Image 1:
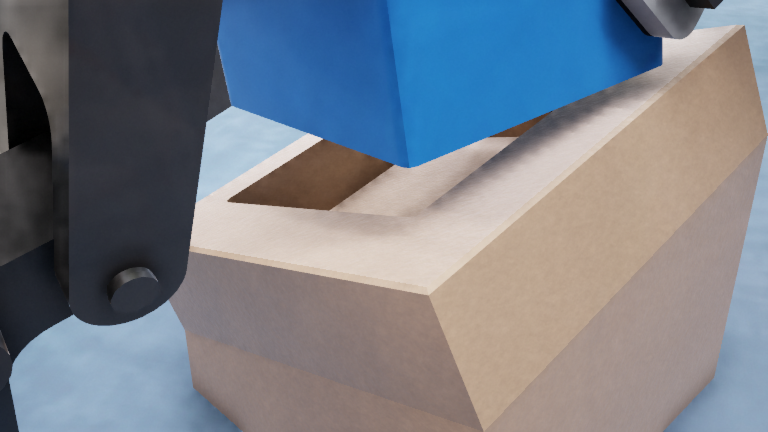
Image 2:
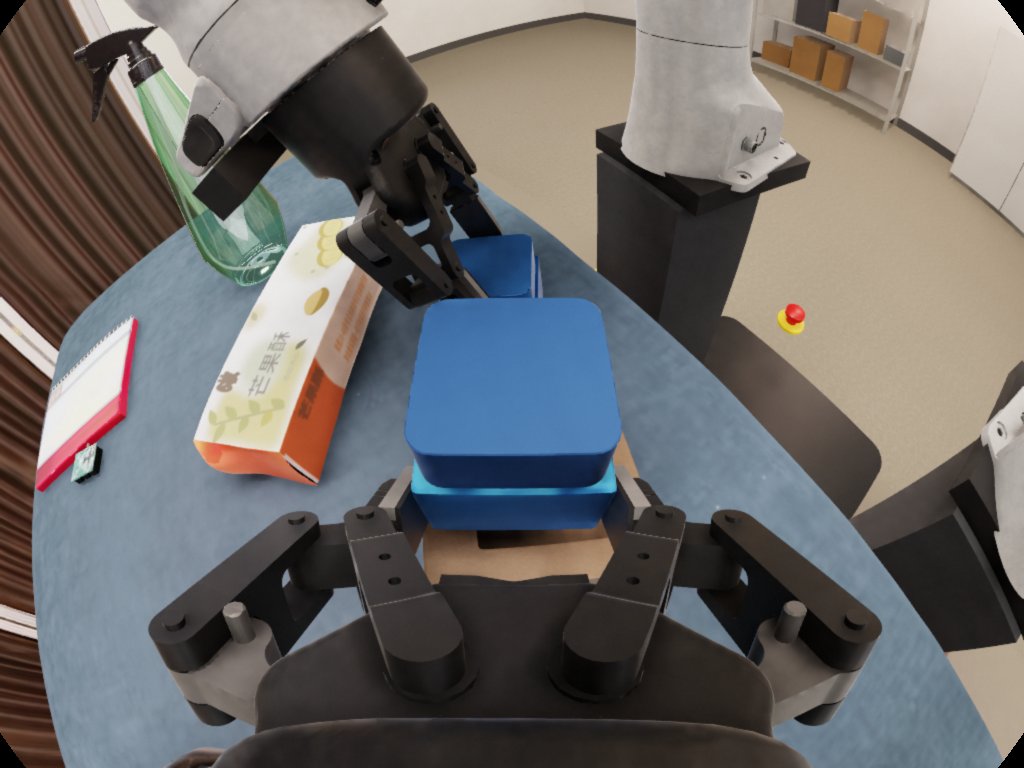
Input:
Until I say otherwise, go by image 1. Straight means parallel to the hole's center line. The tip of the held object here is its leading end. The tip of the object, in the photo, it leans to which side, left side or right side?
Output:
left
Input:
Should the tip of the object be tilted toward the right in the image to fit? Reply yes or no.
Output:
yes
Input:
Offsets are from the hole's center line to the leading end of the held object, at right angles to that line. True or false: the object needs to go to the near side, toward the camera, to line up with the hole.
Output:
False
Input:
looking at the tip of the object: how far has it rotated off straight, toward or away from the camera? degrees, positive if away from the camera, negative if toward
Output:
+2.8°
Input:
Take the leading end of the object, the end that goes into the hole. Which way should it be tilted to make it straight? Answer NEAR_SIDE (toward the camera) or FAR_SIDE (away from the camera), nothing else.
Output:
NEAR_SIDE
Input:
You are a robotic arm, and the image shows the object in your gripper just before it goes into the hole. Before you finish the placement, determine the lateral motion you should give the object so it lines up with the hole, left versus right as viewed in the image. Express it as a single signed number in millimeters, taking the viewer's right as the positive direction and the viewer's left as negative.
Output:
-8.6 mm
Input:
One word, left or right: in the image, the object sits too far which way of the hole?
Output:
right
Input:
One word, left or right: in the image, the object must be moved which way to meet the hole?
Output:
left
